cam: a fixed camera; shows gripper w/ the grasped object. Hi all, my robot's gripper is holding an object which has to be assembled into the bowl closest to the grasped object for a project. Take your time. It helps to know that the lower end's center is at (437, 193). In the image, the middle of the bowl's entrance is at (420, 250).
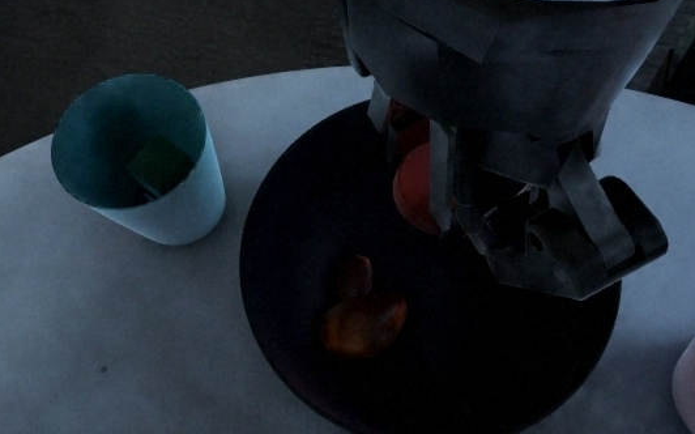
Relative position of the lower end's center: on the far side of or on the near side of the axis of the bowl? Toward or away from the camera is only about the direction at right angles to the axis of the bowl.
far side
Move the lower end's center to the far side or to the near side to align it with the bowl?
near side
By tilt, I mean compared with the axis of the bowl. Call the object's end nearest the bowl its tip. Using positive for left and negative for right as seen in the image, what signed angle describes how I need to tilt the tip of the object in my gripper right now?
-12°
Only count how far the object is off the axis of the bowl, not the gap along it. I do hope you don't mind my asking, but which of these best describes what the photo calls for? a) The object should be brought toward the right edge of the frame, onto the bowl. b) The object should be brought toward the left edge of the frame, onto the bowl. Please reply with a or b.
b
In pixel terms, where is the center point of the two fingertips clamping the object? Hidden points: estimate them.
(440, 191)
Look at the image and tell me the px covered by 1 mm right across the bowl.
2.2
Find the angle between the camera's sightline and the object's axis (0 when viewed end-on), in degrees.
28
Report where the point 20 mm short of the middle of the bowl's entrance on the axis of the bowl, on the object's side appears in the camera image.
(420, 236)
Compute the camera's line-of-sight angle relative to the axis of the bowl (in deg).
18
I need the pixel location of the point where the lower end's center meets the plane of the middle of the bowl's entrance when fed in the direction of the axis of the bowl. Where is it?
(435, 219)
